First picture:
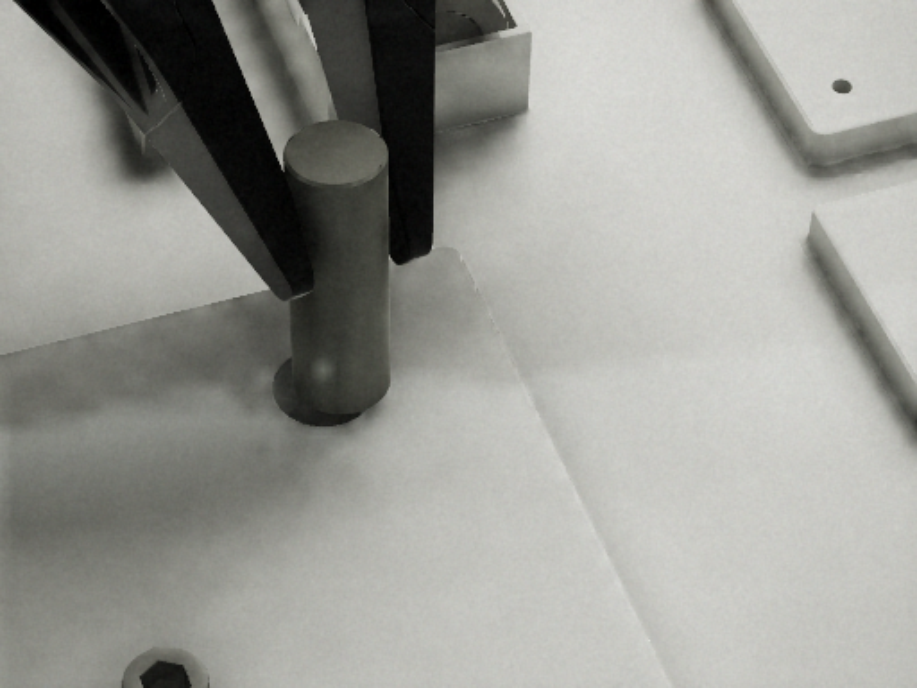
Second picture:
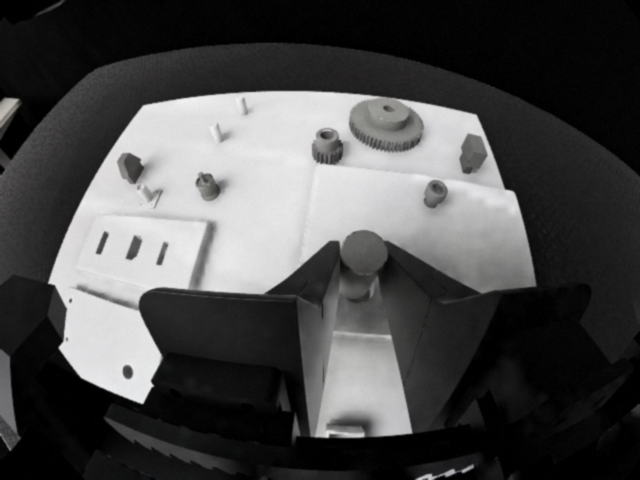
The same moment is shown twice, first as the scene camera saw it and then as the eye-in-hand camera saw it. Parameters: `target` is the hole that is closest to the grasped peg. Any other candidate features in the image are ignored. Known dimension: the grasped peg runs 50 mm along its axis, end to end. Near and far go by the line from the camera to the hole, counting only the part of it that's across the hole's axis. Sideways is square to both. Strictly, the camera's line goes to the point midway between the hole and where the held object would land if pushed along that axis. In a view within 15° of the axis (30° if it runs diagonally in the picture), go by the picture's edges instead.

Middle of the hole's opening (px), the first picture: (323, 386)
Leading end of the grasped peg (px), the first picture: (341, 381)
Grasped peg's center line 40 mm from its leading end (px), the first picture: (336, 198)
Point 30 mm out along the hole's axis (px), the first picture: (322, 262)
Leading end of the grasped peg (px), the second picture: (353, 283)
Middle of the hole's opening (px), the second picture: (358, 286)
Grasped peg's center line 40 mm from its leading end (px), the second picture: (361, 260)
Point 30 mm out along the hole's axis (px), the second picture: (366, 266)
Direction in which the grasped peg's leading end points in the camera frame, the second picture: [0.04, 0.37, 0.93]
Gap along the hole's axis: 1 mm
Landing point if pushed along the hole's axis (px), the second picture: (353, 284)
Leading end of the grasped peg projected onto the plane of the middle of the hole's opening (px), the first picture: (341, 386)
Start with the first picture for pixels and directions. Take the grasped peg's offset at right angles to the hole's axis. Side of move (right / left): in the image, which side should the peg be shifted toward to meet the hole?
Left
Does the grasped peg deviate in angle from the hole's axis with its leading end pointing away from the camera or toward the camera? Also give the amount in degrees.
Toward, 5°
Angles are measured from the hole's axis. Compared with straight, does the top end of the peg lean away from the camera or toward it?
away
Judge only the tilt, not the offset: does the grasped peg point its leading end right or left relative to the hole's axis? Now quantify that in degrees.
Right, 1°
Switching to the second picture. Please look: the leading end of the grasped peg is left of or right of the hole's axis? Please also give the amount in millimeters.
Left, 3 mm
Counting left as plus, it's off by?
3 mm
